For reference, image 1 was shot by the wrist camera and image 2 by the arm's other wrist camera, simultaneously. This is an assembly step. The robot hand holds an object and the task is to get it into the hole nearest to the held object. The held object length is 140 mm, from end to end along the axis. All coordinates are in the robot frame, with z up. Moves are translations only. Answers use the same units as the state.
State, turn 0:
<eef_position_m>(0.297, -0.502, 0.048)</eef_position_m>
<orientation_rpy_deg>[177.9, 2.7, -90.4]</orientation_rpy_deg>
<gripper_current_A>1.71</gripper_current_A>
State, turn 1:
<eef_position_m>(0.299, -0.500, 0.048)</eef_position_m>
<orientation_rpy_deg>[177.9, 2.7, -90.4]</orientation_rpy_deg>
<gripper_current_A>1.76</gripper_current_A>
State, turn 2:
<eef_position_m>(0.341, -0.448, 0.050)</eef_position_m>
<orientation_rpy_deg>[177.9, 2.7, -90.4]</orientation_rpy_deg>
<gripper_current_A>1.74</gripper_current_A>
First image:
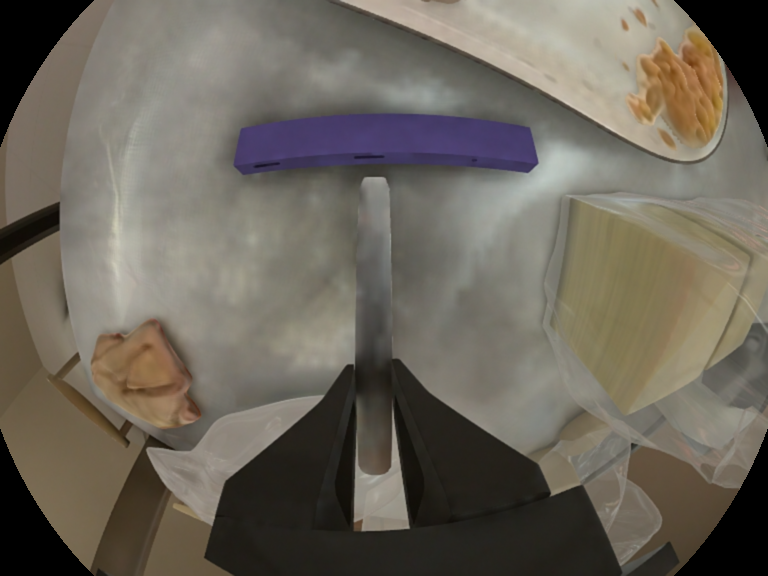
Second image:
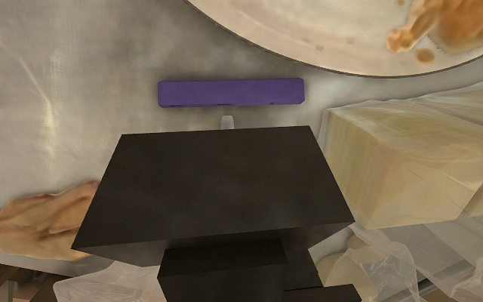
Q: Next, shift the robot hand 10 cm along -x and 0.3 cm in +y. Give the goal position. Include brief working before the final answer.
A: Now at (0.341, -0.448, 0.050)
Move by (-0.100, 0.003, 0.000)
x: 0.341 - 0.100 = 0.241
y: -0.448 + 0.003 = -0.445
z: 0.050 + 0.000 = 0.050
So: (0.241, -0.445, 0.050)

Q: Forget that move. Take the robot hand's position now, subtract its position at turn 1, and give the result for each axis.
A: (0.042, 0.052, 0.002)

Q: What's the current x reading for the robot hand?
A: 0.341
